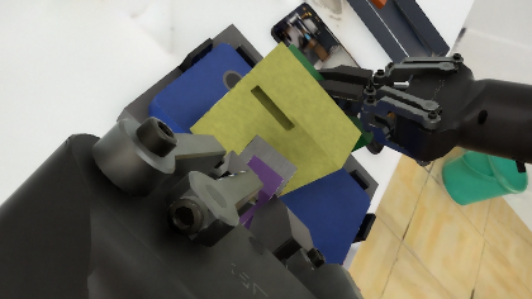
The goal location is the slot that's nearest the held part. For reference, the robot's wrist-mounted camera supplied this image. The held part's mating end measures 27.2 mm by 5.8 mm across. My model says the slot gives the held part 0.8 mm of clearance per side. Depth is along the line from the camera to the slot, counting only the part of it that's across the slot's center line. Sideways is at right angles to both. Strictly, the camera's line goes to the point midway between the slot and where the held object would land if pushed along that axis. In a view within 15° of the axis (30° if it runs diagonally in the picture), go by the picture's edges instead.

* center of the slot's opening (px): [272, 108]
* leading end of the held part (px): [275, 153]
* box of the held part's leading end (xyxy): [252, 133, 298, 172]
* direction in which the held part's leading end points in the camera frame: [0.47, -0.61, 0.64]
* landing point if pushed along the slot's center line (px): [287, 137]
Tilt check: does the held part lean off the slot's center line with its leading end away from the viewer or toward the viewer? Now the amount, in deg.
2° away
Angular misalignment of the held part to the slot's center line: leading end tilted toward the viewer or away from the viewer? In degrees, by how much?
2° away
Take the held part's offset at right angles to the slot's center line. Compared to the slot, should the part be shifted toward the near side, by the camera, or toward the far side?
Toward the near side, 9.8 mm.
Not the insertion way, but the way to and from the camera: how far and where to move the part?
9.8 mm closer to the camera
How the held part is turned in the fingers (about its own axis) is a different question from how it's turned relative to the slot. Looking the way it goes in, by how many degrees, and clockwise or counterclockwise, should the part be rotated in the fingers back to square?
It should be rotated 12° clockwise back to square.
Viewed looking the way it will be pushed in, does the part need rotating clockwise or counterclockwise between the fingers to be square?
clockwise
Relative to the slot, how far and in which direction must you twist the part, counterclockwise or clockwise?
Twist it 11° clockwise.
